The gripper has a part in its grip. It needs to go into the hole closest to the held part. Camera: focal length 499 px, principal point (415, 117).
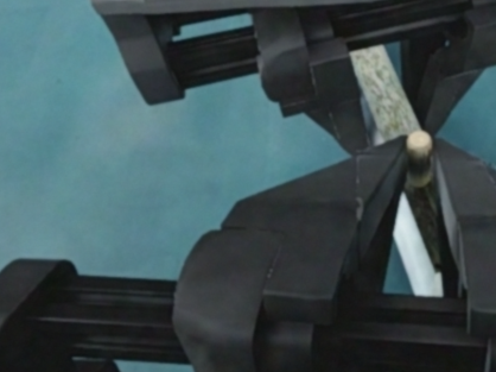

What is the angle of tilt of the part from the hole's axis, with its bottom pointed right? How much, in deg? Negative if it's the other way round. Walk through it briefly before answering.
Bottom at (418, 179)
20 mm back along its center line: (419, 146)
If it were straight, that would be at (420, 146)
The difference has a component of 1.4 px left
At about 3.11 px/mm, that's 1.4 / 3.11 = 0.5 mm
Its back end leans asin(0.5 / 20) = 1° that way, so its bottom points right
=> 1

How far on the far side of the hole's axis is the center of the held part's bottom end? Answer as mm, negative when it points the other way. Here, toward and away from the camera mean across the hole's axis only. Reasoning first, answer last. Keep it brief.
Bottom at (418, 179), hole at (420, 177)
Gap along the axis ≈ 2.1 mm
Pushed straight in, it lands at (418, 183)
Its miss has a component of 5.6 px to the near side
Scale that way ≈ 2.4 px/mm
Offset = 5.6 / 2.4 = 2.3 mm
=> -2.3
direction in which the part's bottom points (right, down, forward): [-0.01, 0.63, 0.78]
